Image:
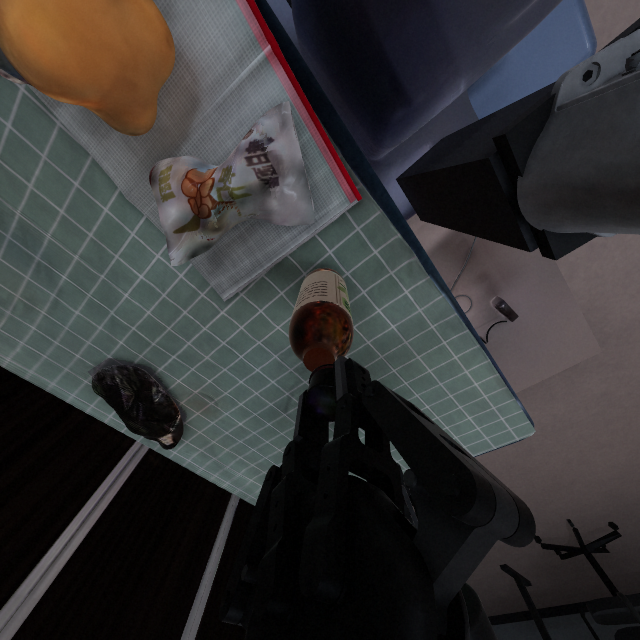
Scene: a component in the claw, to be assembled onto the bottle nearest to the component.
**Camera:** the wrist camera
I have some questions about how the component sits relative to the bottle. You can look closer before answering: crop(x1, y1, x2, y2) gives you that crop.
crop(260, 320, 380, 440)
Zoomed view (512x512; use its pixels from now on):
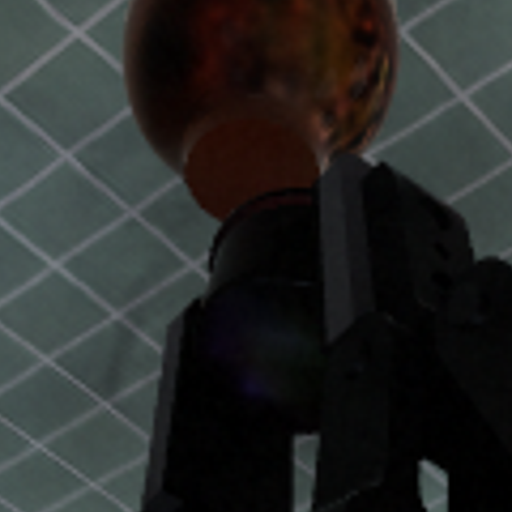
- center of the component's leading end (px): (308, 272)
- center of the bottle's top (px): (252, 175)
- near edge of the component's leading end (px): (314, 187)
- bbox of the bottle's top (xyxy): [184, 119, 320, 228]
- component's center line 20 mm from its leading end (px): (291, 356)
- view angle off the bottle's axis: 38 degrees
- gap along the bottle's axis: 28.7 mm
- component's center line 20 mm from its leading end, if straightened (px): (309, 368)
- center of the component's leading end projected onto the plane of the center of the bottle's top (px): (307, 165)
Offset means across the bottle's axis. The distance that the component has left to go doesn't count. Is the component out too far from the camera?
No
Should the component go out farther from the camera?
Yes
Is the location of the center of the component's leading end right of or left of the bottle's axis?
right
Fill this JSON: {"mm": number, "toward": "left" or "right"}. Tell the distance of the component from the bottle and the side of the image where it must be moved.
{"mm": 10.6, "toward": "left"}
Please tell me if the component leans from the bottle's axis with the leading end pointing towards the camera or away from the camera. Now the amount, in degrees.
away, 6 degrees
